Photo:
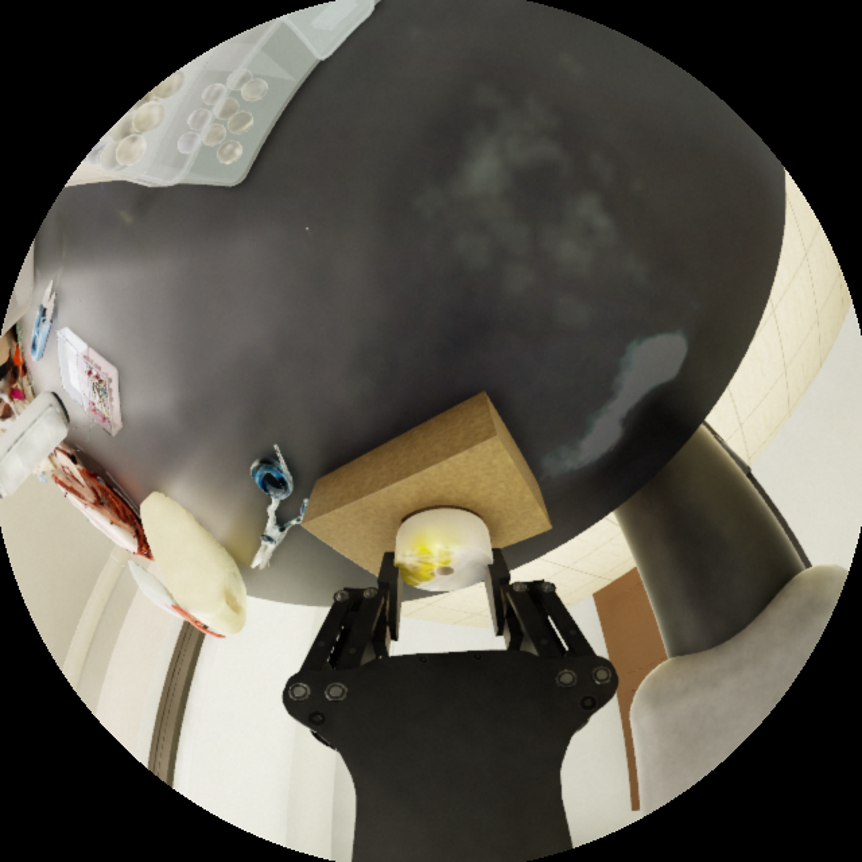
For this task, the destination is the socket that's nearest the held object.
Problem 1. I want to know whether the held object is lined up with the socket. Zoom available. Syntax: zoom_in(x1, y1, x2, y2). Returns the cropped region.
zoom_in(350, 460, 540, 650)
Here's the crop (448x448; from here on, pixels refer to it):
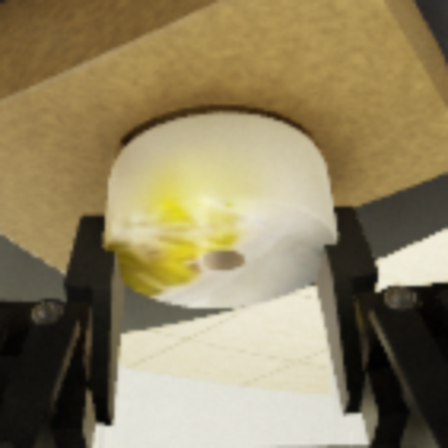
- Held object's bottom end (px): [218, 179]
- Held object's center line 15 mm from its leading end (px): [221, 246]
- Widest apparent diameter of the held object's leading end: 214 px
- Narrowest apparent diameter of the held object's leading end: 122 px
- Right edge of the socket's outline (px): [322, 165]
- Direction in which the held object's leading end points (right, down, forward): [-0.01, -0.56, 0.83]
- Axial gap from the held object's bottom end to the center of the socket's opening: 5 mm
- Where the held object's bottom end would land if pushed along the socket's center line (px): [218, 160]

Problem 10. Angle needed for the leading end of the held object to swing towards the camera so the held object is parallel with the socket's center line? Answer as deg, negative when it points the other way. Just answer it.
2
